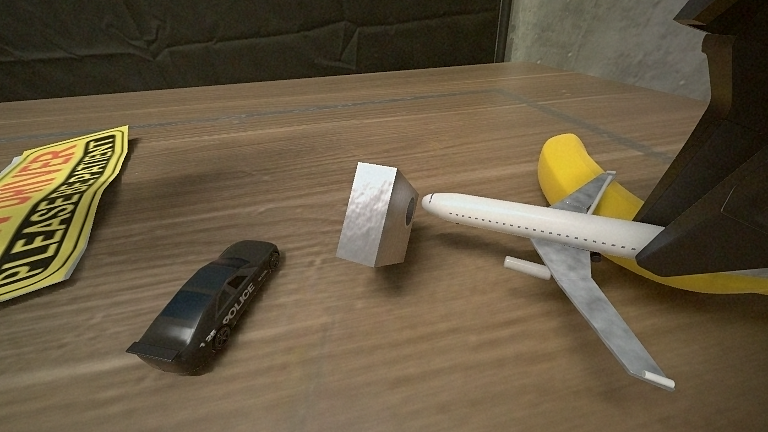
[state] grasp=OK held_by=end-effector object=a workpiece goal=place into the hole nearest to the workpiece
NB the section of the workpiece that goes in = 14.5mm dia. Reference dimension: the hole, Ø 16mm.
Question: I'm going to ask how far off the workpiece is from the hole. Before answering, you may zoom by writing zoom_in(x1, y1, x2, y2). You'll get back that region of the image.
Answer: zoom_in(370, 150, 490, 270)
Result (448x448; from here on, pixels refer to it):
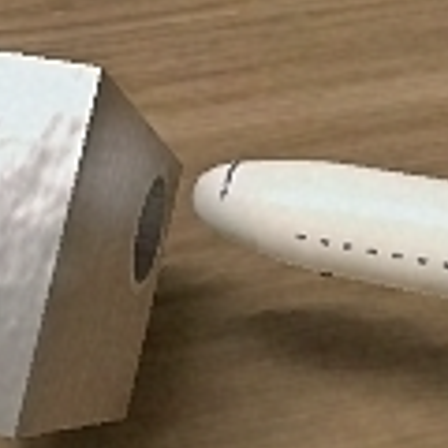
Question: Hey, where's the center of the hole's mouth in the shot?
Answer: (150, 229)
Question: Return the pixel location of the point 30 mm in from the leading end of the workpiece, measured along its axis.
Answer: (397, 230)
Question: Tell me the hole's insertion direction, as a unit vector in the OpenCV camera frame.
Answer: [-0.93, -0.20, 0.31]
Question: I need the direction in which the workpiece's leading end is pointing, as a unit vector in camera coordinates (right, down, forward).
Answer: [-0.89, -0.20, 0.40]
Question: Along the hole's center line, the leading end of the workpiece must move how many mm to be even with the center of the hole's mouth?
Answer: 3.6 mm
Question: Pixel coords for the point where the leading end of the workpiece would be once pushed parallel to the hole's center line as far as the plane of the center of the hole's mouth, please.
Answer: (168, 187)
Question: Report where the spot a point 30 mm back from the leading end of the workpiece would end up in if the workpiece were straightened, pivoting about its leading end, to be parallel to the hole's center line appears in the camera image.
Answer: (398, 231)
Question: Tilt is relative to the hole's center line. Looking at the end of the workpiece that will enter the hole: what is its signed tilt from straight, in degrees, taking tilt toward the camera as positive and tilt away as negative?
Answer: -6°
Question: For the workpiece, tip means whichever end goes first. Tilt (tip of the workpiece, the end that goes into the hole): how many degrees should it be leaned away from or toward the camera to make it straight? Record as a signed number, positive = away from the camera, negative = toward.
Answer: -6°
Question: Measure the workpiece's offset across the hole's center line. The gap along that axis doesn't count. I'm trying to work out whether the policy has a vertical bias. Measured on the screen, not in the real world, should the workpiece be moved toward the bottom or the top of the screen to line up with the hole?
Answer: Bottom
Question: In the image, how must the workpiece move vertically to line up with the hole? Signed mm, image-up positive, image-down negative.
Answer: -6.6 mm
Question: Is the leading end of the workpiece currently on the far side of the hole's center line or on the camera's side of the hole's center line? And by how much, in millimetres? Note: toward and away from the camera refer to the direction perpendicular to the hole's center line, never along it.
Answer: Unclear from this view: somewhere between 2.0 mm to the far side and 13.0 mm to the far side. A closer look or another angle would help.
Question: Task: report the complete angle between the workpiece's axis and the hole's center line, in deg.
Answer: 6 degrees
